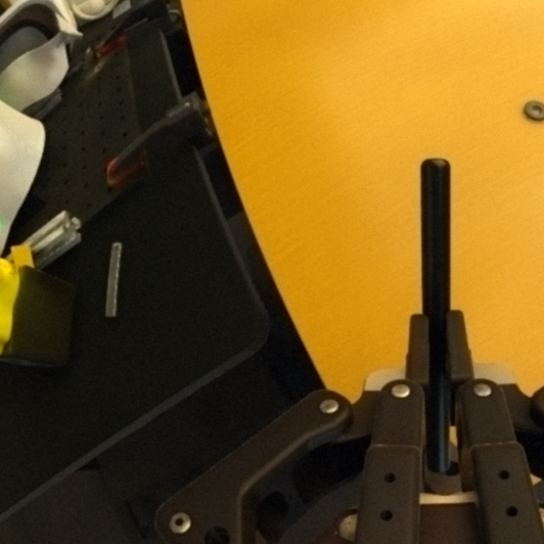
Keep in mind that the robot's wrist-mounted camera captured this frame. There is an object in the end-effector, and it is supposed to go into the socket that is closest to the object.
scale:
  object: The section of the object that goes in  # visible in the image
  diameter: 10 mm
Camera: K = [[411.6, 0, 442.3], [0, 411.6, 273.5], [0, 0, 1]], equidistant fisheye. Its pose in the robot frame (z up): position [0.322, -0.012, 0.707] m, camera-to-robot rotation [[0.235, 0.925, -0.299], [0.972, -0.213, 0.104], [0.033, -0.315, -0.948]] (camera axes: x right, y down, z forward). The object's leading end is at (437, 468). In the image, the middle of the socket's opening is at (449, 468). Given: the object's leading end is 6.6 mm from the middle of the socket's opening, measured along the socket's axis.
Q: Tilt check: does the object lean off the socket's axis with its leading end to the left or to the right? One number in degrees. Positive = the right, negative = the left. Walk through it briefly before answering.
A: Leading end at (437, 468)
50 mm back along its center line: (436, 364)
If it were straight, that would be at (437, 364)
The difference has a component of 0.5 px to the left
At about 2.72 px/mm, that's 0.5 / 2.72 = 0.2 mm
Its rear end leans asin(0.2 / 50) = 0° that way
Answer: 0

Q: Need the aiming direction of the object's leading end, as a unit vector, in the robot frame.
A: [0.83, -0.18, -0.53]

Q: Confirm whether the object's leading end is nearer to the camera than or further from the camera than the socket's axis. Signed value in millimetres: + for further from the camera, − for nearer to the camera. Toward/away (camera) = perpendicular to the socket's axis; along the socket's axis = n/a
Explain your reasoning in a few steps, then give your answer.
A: Leading end at (437, 468), socket at (449, 468)
Gap along the axis ≈ 6.6 mm
Pushed straight in, it lands at (437, 479)
Its miss has a component of 11.6 px nearer to the camera
Scale that way ≈ 1.44 px/mm
Offset = 11.6 / 1.44 = 8.1 mm
Answer: -8.1

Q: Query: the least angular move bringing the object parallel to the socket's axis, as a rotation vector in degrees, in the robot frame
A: [0, 0, 0]

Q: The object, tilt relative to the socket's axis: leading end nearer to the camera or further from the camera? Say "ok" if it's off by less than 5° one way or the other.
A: ok

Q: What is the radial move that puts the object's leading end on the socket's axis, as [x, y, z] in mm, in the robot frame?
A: [-2.8, 6.3, -6.7]
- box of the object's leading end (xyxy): [426, 461, 448, 475]
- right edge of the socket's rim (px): (462, 468)
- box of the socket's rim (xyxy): [437, 461, 462, 476]
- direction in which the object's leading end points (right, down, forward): [0.00, 0.97, 0.23]
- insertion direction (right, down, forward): [0.00, 0.97, 0.23]
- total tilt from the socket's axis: 0°
